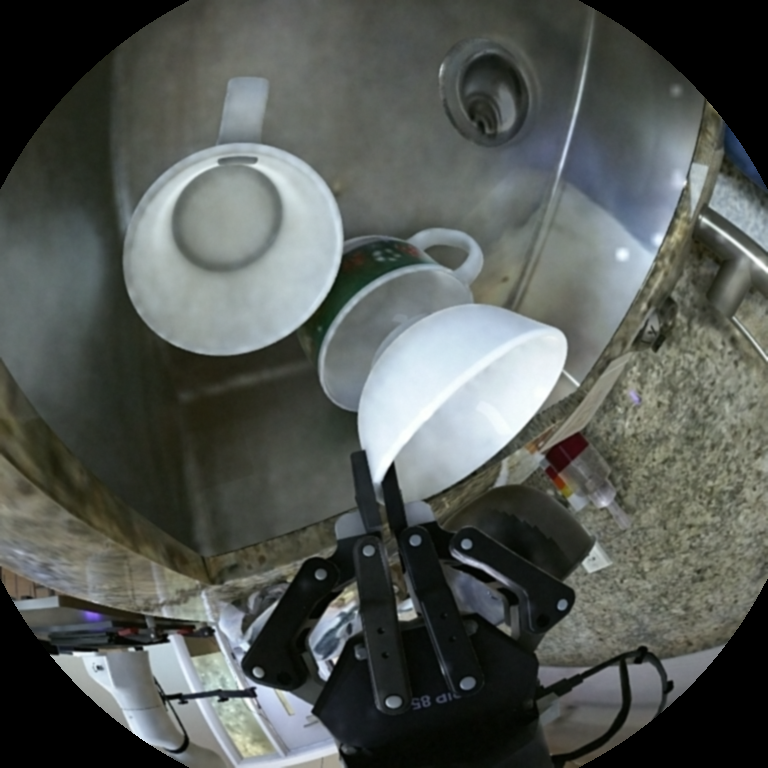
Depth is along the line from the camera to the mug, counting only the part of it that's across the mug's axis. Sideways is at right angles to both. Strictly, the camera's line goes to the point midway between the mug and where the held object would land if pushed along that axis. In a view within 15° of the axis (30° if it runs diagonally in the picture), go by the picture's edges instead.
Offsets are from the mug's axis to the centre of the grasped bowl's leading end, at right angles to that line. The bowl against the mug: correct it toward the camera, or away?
away

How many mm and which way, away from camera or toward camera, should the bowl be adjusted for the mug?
6.0 mm away from the camera.
